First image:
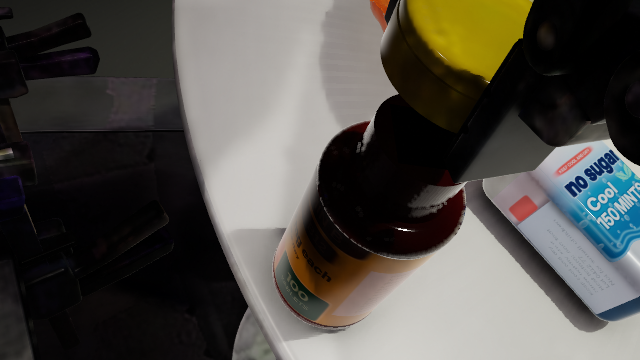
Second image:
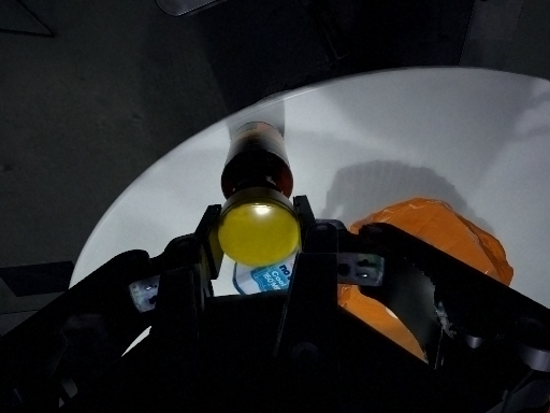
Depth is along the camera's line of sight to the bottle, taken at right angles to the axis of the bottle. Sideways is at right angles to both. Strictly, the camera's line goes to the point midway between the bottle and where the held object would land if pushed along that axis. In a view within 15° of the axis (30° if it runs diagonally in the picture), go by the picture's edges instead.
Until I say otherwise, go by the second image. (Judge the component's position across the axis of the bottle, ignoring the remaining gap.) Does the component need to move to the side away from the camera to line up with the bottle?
Yes
